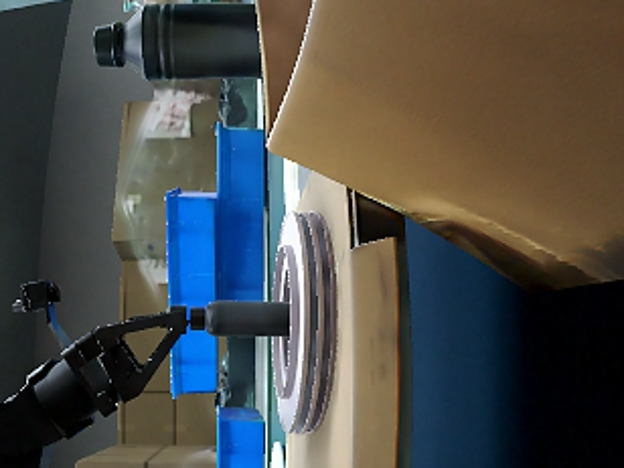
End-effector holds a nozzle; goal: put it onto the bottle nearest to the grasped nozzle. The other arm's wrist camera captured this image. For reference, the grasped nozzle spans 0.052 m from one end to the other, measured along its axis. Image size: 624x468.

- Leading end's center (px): [186, 320]
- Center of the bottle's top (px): [190, 318]
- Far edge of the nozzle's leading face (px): [186, 320]
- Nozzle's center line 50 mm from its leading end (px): [131, 318]
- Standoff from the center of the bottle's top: 3.4 mm
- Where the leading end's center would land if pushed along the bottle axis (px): [190, 320]
